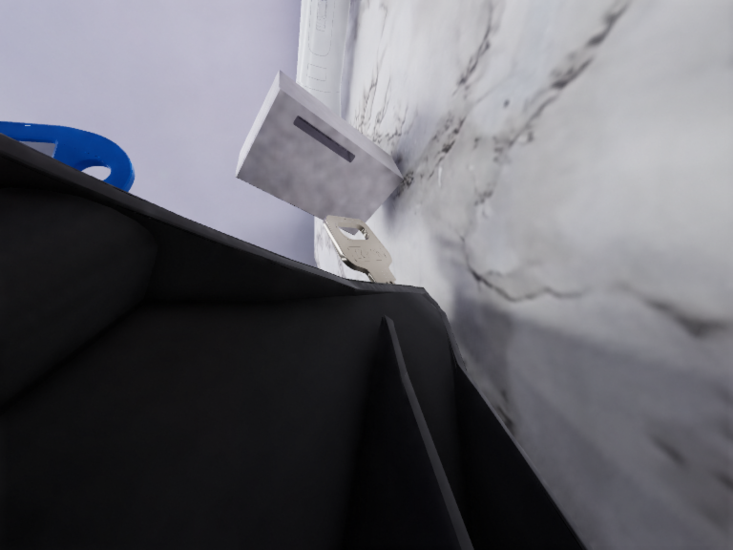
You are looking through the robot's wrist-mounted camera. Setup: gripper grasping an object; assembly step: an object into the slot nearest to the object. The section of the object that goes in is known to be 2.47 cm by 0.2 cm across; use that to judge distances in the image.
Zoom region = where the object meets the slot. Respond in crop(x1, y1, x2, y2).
crop(220, 80, 450, 310)
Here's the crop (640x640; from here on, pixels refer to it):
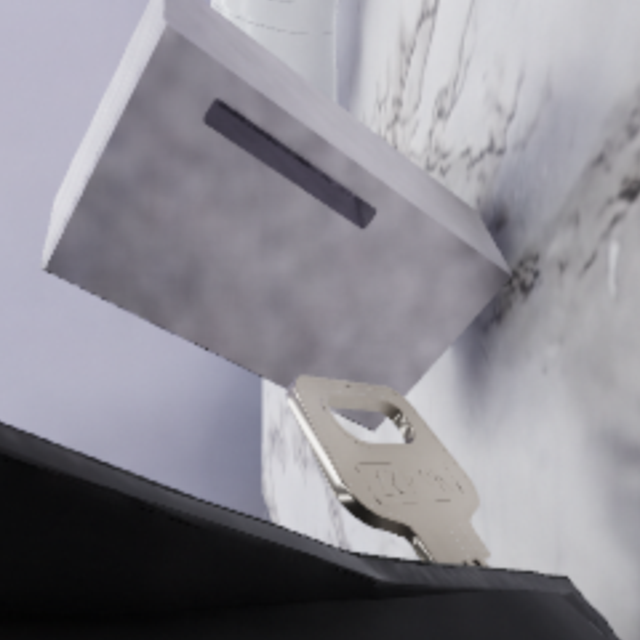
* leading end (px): (343, 385)
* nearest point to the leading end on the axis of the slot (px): (328, 296)
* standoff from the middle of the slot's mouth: 33 mm
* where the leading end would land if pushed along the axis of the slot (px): (310, 250)
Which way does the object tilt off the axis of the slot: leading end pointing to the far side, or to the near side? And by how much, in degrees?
near side, 24 degrees
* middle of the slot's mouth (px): (295, 168)
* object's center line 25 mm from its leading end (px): (455, 554)
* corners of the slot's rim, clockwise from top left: (215, 96), (378, 210), (364, 230), (201, 121)
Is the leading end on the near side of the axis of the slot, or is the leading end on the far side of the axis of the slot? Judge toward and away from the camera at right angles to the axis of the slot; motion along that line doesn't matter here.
far side
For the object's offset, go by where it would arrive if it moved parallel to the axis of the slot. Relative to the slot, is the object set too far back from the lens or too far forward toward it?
Too far back from the lens, 12 mm.
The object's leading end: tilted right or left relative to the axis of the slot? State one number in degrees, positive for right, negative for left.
-18
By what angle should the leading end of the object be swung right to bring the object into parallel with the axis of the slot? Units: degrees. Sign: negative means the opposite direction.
18
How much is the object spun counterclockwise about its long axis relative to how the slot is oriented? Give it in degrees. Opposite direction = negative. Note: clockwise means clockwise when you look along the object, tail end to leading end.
-1
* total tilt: 30 degrees
